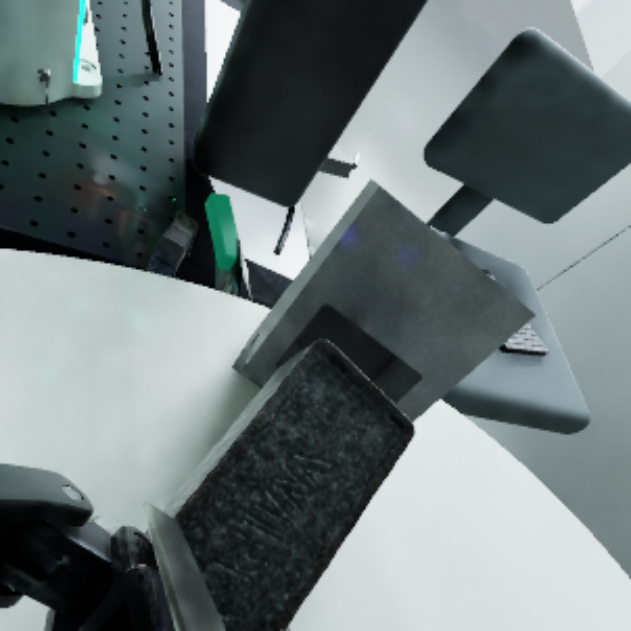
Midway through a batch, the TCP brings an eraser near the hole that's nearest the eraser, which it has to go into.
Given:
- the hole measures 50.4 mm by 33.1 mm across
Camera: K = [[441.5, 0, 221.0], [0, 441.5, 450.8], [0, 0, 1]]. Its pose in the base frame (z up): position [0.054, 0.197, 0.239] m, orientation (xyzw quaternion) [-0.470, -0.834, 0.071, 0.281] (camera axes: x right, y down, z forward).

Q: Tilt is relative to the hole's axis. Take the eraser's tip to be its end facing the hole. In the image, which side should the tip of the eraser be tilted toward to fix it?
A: Left
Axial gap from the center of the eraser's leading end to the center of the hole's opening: 0.019 m
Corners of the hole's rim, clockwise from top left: [325, 301], [424, 377], [365, 431], [274, 365]
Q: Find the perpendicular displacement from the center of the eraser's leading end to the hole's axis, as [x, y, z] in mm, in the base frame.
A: [0.1, -0.2, -0.2]
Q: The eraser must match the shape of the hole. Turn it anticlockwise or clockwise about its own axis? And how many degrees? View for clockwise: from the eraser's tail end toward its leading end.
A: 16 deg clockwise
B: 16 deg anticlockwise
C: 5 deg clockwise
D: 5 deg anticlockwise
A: D
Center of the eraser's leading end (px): [348, 391]
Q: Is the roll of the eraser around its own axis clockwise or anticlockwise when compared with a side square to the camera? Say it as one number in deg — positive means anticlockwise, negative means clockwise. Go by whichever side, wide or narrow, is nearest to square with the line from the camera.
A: -18
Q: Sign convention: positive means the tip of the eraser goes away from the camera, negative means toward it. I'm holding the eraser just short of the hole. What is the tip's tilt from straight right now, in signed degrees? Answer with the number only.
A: -27
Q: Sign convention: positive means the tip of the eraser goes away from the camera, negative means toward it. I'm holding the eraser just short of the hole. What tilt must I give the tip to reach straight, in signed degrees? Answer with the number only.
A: 27
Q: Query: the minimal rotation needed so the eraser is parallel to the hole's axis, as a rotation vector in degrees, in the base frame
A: [-3, -40, 7]
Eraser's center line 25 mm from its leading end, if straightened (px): [349, 424]
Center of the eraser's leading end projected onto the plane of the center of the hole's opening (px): [347, 371]
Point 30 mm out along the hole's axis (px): [347, 404]
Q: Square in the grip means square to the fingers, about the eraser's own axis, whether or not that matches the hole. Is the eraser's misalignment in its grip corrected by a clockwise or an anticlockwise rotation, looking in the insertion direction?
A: Anticlockwise
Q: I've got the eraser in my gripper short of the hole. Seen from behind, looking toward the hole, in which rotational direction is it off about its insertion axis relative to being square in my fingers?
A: Clockwise
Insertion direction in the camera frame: [0.22, -0.54, 0.81]
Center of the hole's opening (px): [347, 371]
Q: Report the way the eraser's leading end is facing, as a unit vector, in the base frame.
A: [-0.94, 0.13, 0.31]
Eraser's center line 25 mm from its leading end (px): [311, 440]
